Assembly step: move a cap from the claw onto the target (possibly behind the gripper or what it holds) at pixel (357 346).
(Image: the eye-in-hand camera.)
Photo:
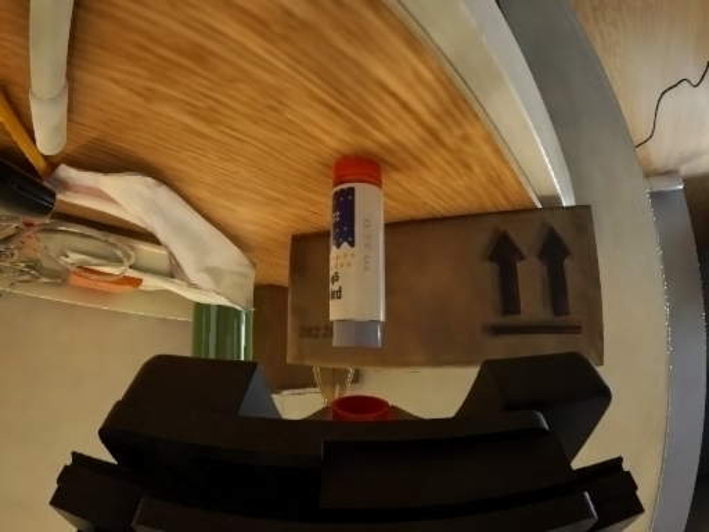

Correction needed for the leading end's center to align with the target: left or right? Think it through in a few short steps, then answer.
Leading end at (360, 404), target at (357, 346)
Gap along the axis ≈ 26.8 mm
Pushed straight on, it lands at (361, 346)
Its miss has a component of 4.7 px right
Scale that way ≈ 2.2 px/mm
Offset = 4.7 / 2.2 = 2.1 mm
So: Left

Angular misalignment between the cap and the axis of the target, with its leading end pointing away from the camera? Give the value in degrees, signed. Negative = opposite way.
-12

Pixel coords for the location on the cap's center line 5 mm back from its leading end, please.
(360, 414)

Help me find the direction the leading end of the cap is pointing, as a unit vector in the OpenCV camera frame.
[0.02, -1.00, 0.02]

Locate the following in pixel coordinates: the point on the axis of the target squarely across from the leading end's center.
(355, 405)

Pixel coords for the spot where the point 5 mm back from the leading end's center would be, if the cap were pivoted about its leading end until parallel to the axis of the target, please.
(360, 415)
